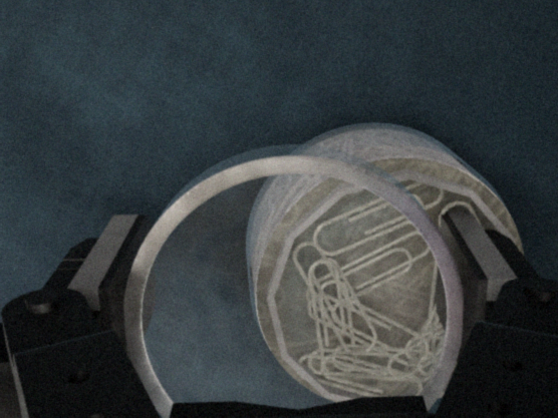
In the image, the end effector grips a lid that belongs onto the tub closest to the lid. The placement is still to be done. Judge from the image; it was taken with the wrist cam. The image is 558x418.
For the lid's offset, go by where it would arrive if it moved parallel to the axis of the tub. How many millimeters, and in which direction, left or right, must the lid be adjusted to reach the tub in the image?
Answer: 19.4 mm, right
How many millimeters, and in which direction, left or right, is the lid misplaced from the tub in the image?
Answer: 19.4 mm, left
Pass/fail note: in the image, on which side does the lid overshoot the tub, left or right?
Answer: Left
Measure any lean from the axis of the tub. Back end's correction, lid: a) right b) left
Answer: a
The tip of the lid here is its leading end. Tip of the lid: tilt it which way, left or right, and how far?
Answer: 3° to the left
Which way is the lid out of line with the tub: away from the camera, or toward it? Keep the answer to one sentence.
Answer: It is out of line toward the camera.
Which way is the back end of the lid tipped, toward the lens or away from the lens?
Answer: Toward the lens
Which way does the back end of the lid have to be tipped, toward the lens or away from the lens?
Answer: Away from the lens
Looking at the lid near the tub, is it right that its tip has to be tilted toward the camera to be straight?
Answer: Yes
